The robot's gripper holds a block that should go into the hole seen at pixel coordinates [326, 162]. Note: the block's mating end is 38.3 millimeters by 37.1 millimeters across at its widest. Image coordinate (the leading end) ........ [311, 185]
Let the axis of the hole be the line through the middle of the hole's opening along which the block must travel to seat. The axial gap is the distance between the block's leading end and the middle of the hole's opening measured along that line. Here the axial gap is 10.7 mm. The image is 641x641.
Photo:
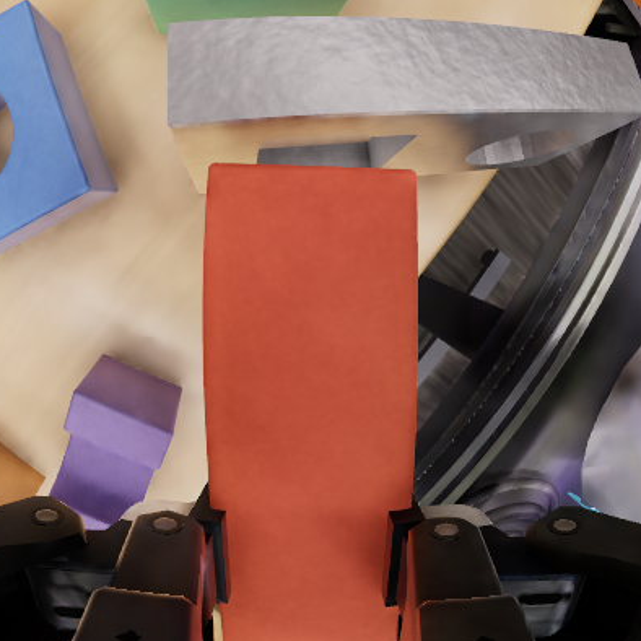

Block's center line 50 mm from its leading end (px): [306, 417]
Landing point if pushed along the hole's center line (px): [305, 138]
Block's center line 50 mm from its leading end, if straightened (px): [339, 415]
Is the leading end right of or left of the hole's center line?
Left
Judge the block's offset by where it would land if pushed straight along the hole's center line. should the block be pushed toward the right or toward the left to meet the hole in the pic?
toward the right
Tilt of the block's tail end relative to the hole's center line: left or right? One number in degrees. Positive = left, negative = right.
8.2
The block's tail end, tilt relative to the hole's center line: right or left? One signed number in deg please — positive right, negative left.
-8.2
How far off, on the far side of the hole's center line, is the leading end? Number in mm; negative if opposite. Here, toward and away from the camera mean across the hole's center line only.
-23.0
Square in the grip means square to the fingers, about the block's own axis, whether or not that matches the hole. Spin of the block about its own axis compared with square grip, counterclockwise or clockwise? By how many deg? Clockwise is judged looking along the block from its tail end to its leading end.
Clockwise, 0.5°
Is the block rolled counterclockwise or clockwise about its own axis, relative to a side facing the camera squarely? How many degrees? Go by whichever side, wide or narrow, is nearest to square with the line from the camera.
Clockwise, 0.5°
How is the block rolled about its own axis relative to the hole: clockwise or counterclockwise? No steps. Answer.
Counterclockwise
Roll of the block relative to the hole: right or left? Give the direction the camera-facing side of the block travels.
Left
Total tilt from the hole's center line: 8.2°
